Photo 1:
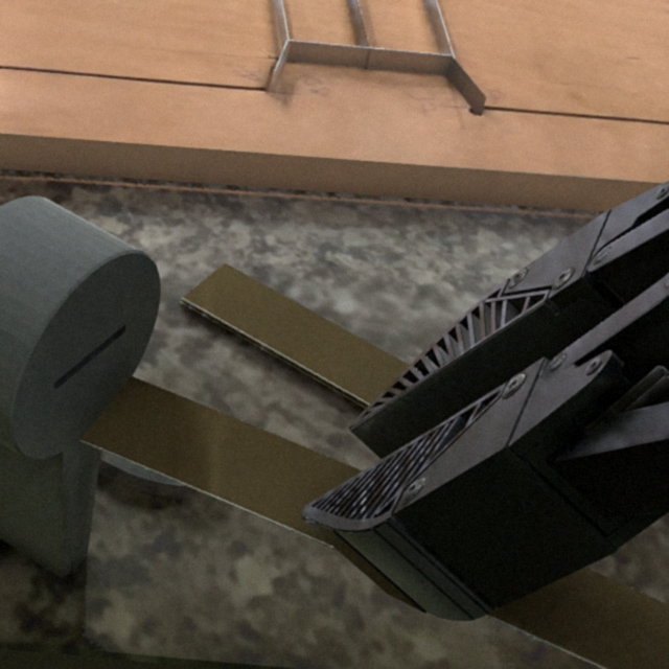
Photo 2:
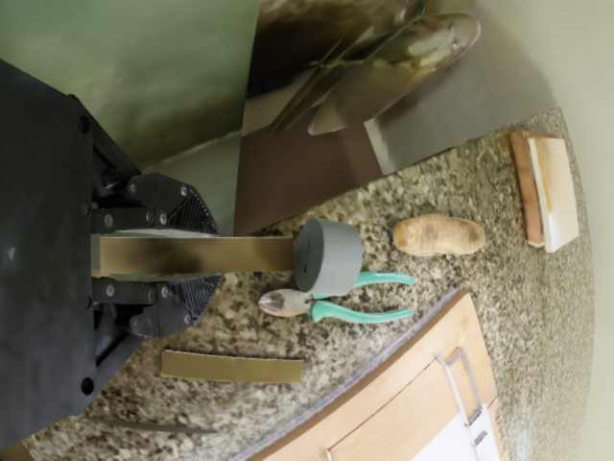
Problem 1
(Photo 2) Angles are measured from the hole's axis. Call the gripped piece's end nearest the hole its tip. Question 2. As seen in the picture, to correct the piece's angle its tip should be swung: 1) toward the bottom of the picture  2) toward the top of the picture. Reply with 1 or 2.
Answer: 1
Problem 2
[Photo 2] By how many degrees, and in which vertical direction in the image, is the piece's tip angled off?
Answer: 9.1° up
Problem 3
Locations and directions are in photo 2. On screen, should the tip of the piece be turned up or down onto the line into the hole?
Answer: down
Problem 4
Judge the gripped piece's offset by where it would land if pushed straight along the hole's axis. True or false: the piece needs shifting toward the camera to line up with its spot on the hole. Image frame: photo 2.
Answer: True
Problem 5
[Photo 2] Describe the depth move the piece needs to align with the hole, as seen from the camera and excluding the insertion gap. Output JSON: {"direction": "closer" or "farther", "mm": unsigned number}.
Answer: {"direction": "closer", "mm": 12.7}
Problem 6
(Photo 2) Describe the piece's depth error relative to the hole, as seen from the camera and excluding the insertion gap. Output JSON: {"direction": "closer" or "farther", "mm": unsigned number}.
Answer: {"direction": "farther", "mm": 12.7}
